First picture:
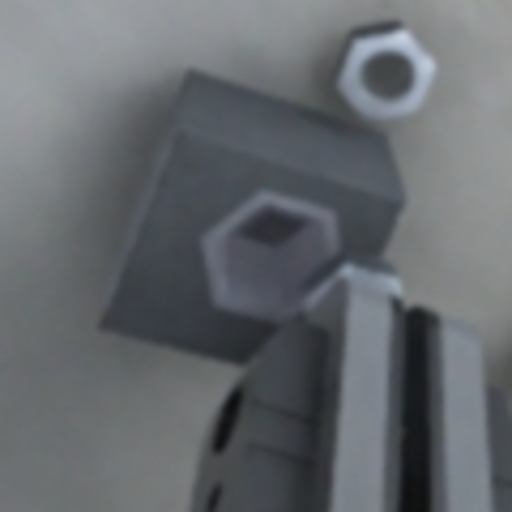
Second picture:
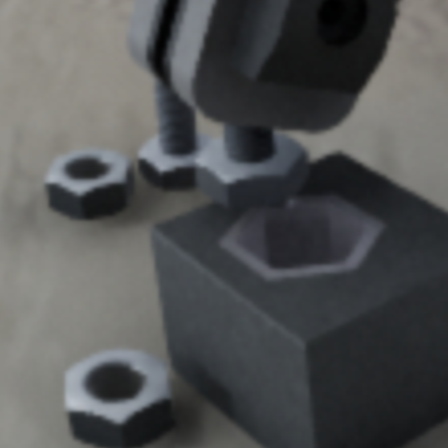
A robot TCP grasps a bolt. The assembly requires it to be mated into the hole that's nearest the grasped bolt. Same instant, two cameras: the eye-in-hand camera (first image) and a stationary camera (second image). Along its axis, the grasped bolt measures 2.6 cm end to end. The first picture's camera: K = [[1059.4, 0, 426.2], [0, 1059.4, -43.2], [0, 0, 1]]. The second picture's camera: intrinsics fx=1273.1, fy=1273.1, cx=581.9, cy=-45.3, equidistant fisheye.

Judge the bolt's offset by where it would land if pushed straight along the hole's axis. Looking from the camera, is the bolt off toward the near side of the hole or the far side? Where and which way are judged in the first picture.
Far side
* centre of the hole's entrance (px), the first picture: (274, 258)
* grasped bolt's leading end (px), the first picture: (350, 294)
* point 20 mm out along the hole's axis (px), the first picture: (280, 358)
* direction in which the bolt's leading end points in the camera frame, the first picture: [-0.20, -0.26, 0.94]
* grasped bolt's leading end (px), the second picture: (253, 184)
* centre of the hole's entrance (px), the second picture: (302, 234)
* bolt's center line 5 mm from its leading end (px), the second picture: (250, 146)
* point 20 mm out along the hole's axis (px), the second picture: (291, 73)
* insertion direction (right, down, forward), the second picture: [-0.04, 0.94, 0.34]
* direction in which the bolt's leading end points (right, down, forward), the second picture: [-0.02, 0.95, 0.32]
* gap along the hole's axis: 2 mm
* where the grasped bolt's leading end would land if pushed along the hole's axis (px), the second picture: (255, 197)
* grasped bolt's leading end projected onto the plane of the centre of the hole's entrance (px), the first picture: (348, 286)

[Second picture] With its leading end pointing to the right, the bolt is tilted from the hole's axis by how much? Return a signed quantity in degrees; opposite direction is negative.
1
